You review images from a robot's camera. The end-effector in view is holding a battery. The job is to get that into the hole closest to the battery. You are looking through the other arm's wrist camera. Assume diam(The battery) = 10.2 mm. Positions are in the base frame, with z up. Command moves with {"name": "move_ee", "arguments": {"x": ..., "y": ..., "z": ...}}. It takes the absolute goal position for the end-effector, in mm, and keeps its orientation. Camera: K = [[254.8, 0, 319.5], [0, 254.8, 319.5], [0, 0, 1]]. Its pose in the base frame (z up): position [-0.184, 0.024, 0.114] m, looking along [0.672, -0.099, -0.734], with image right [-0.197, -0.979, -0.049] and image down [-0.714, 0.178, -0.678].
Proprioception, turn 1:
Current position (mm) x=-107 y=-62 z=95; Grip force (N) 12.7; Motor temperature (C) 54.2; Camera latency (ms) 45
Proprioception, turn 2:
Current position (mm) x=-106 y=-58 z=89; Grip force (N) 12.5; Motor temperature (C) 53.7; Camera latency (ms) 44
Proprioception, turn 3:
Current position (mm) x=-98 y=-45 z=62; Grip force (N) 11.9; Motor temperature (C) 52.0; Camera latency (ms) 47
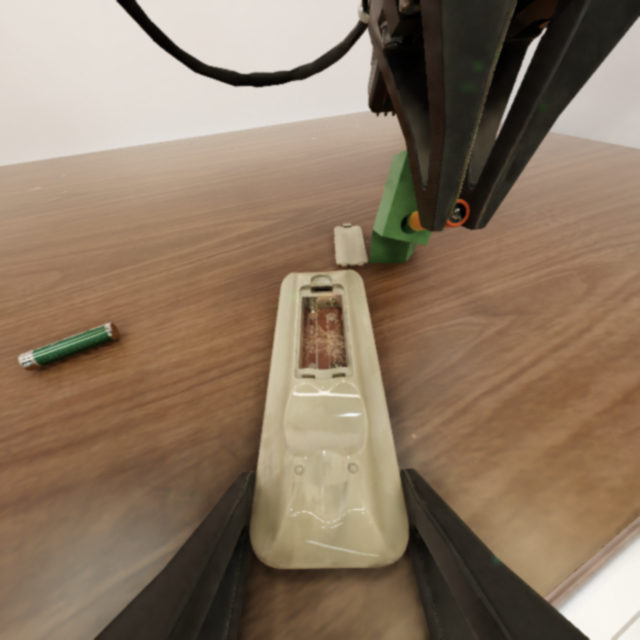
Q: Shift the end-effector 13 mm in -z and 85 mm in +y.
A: {"name": "move_ee", "arguments": {"x": -98, "y": 40, "z": 49}}
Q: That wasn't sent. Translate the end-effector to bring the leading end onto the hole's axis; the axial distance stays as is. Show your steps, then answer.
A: Now at x=-98 y=-45 z=62
Move by x=0 y=3 z=-2
x: -98 + 0 = -98
y: -45 + 3 = -42
z: 62 - 2 = 60
So: {"name": "move_ee", "arguments": {"x": -98, "y": -42, "z": 60}}
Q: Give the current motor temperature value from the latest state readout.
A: 52.0 C
